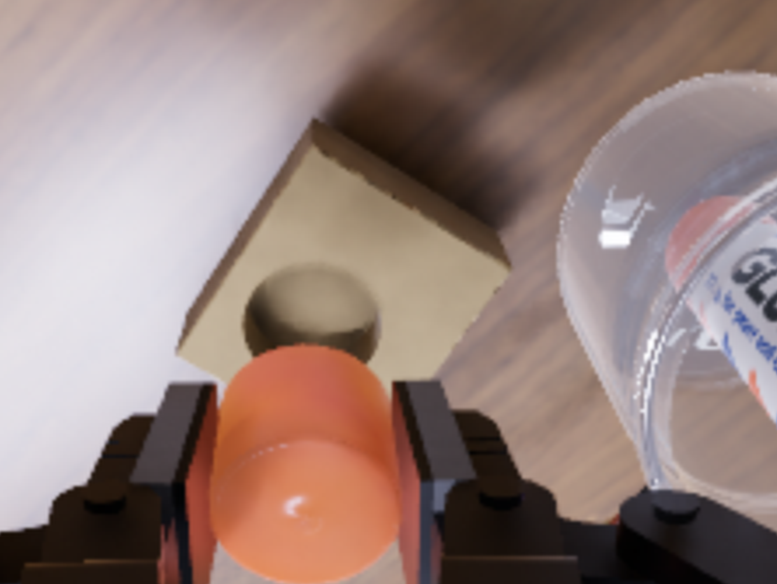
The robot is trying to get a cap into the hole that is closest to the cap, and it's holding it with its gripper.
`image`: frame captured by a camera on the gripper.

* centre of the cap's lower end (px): (305, 421)
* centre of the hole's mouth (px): (311, 326)
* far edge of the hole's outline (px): (310, 387)
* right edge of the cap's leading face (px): (392, 422)
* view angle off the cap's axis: 32 degrees
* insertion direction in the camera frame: [-0.05, -0.33, 0.94]
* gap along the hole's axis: 51 mm
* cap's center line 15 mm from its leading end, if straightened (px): (304, 473)
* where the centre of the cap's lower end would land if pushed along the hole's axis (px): (310, 290)

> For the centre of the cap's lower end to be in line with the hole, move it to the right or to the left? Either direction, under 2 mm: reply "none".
none

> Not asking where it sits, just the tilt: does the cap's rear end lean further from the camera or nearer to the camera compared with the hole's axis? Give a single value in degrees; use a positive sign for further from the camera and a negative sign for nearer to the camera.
1

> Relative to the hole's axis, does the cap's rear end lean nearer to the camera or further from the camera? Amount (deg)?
1 degree further

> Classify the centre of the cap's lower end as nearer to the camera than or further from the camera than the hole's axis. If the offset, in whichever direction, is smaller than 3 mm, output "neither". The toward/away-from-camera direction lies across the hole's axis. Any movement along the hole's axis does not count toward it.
nearer

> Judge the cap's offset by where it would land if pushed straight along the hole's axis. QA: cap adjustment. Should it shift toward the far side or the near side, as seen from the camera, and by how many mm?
Far side, 8 mm
